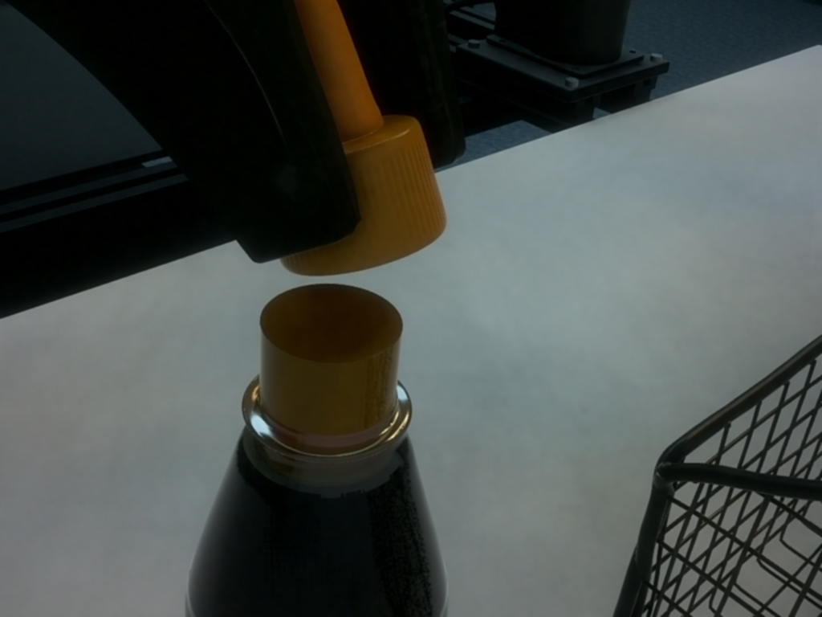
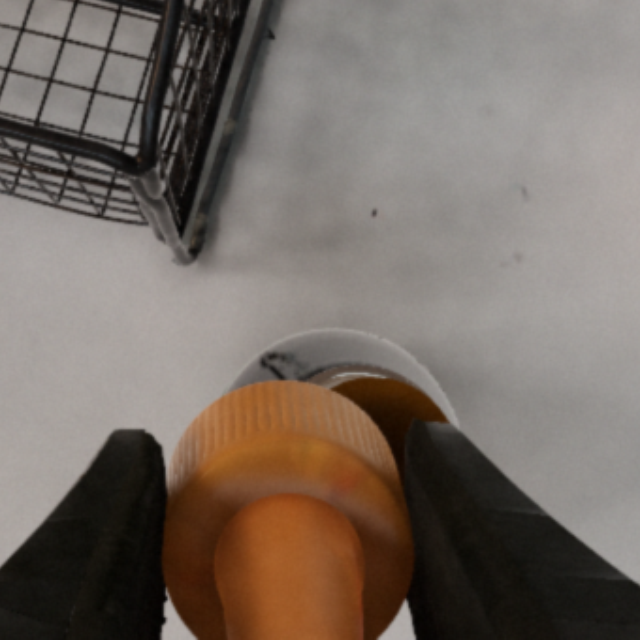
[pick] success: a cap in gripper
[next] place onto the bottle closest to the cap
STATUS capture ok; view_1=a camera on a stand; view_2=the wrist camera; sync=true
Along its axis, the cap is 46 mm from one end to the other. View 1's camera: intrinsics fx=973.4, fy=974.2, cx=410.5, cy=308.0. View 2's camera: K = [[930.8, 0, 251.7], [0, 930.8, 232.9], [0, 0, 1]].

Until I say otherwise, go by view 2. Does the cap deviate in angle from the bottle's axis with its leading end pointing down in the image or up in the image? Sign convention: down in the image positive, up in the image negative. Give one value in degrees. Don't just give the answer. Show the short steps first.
Leading end at (281, 489)
30 mm back along its center line: (293, 609)
If it were straight, that would be at (290, 504)
The difference has a component of 106.7 px down in the image
At about 10.06 px/mm, that's 106.7 / 10.06 = 10.6 mm
Its back end leans asin(10.6 / 30) = 21° that way, so its leading end points up in the image
=> -21
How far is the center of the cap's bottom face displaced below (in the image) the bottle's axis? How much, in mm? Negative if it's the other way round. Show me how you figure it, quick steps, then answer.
Leading end at (281, 489), bottle at (375, 463)
Gap along the axis ≈ 8.7 mm
Pushed straight on, it lands at (280, 486)
Its miss has a component of 23.0 px down in the image
Scale that way ≈ 7.09 px/mm
Offset = 23.0 / 7.09 = 3.2 mm
=> 3.2
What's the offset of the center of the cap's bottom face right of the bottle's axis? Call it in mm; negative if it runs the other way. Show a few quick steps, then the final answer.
Leading end at (281, 489), bottle at (375, 463)
Gap along the axis ≈ 8.7 mm
Pushed straight on, it lands at (280, 486)
Its miss has a component of 95.9 px left
Scale that way ≈ 6.86 px/mm
Offset = 95.9 / 6.86 = 14.0 mm
=> -14.0
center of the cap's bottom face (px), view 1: (364, 242)
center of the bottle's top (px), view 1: (331, 320)
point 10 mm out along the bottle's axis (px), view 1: (334, 272)
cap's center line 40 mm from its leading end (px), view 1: (307, 22)
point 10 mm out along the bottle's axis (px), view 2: (384, 465)
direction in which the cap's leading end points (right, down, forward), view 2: [-0.01, -0.14, 0.99]
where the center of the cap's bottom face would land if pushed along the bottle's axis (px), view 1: (361, 282)
